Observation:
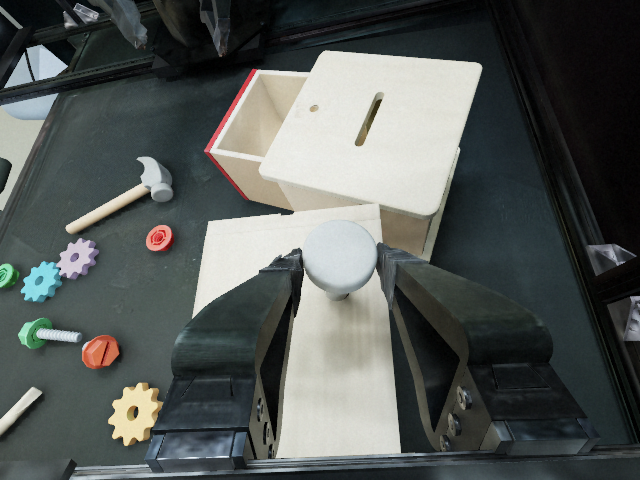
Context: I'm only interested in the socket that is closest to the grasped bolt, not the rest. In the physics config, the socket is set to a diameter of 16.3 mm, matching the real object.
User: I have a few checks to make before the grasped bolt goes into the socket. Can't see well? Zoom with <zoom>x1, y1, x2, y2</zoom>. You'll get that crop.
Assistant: <zoom>280, 220, 380, 320</zoom>
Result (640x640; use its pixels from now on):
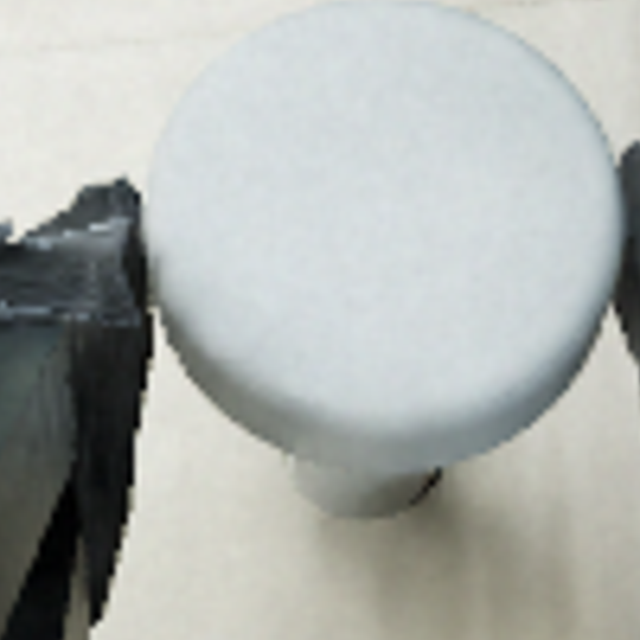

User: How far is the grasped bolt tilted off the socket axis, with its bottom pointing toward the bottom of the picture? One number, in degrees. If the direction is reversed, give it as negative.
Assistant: 4

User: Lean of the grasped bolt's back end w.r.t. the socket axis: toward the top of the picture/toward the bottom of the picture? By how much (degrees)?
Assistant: 4 degrees up

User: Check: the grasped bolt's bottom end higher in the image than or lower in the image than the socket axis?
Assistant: lower

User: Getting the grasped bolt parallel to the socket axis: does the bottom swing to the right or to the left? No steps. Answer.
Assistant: right

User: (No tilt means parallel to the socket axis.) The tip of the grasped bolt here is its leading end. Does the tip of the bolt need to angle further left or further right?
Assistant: Further right

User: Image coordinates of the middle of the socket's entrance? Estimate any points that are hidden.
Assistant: (365, 434)

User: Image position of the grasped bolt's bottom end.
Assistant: (360, 450)

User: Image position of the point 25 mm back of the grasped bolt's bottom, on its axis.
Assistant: (370, 354)

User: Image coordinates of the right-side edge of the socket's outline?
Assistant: (451, 430)

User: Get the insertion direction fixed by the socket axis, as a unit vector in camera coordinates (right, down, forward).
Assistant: [0.21, 0.39, 0.89]

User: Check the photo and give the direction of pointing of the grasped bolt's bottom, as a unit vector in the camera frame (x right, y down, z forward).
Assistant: [0.02, 0.46, 0.89]

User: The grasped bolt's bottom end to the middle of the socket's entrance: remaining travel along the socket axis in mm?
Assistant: 3.3 mm

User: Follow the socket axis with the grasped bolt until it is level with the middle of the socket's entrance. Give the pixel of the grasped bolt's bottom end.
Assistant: (366, 459)

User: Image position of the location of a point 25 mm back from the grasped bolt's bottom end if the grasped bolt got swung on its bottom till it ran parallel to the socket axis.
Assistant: (310, 375)
